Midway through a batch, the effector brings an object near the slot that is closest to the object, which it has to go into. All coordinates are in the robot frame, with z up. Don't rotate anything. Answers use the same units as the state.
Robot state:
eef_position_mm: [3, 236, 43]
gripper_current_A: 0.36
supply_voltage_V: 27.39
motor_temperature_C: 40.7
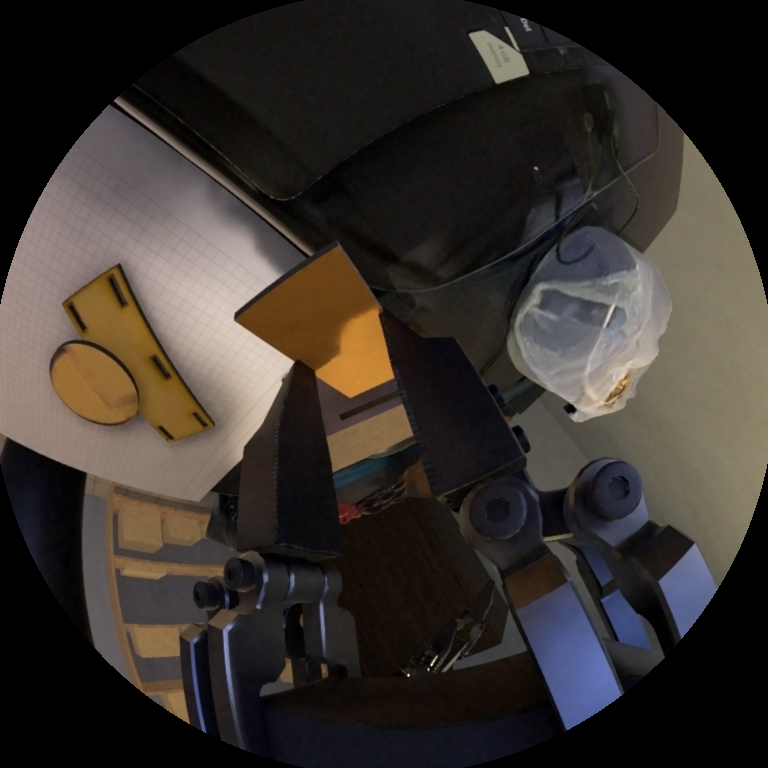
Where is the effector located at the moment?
[3, 236, 43]
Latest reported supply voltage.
27.39 V
